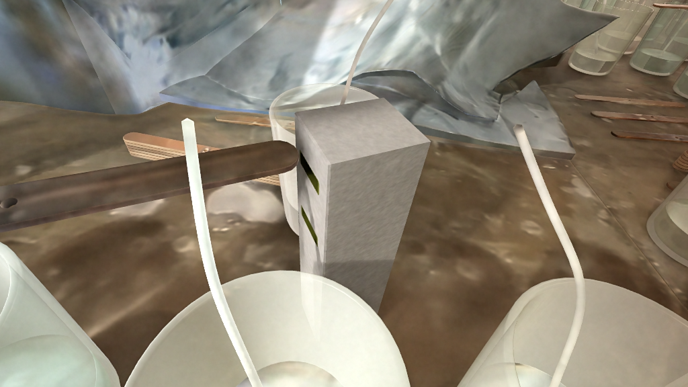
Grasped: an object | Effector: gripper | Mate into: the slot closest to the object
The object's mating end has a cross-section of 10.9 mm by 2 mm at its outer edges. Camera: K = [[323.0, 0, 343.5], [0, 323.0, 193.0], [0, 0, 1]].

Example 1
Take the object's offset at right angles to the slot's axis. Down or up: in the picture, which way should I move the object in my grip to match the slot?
down
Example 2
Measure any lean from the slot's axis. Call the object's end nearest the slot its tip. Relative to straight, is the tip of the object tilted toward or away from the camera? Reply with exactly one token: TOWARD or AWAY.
AWAY
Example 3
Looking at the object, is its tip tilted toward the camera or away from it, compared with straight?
away
